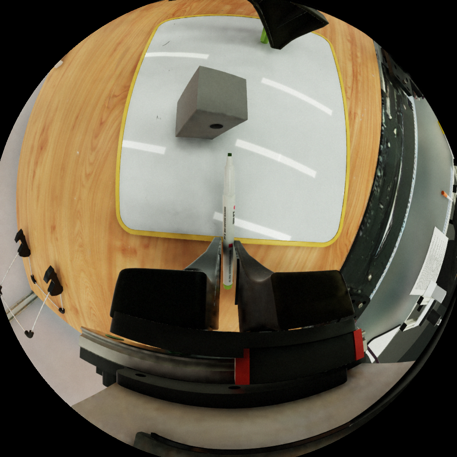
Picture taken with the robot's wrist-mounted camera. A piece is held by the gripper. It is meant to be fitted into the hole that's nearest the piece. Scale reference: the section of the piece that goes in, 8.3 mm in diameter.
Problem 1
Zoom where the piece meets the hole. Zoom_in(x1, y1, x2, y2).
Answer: zoom_in(180, 100, 280, 200)
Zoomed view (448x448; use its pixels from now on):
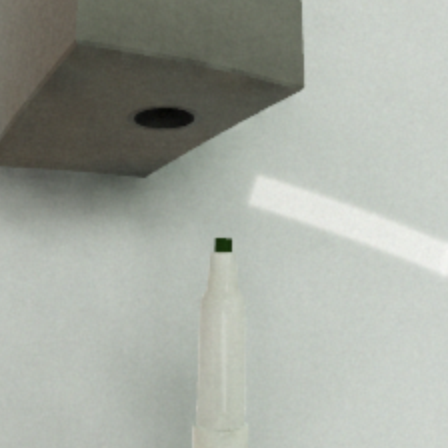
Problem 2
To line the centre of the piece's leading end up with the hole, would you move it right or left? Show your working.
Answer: Leading end at [223, 238], hole at [164, 118]
Gap along the axis ≈ 24.0 mm
Pushed straight in, it lands at [222, 108]
Its miss has a component of 58.5 px right
Scale that way ≈ 5.78 px/mm
Offset = 58.5 / 5.78 = 10.1 mm
Answer: Left
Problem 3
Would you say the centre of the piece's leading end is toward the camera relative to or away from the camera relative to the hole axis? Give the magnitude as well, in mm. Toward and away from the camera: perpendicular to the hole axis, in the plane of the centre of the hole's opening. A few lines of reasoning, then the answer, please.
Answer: Leading end at [223, 238], hole at [164, 118]
Gap along the axis ≈ 24.0 mm
Pushed straight in, it lands at [222, 108]
Its miss has a component of 9.7 px toward the camera
Scale that way ≈ 1.99 px/mm
Offset = 9.7 / 1.99 = 4.9 mm
Answer: Toward, 4.9 mm
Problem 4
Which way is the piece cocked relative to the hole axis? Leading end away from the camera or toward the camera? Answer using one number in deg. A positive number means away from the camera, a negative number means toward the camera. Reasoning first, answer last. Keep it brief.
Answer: If it were straight, the piece would be seen about 78° from end-on
It's seen about 89° from end-on
Its tail end leans 89 - 78 = 11° away from the camera, so its leading end points toward the camera
Answer: -11
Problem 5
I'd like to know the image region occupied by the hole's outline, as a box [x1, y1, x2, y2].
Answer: [133, 107, 194, 128]
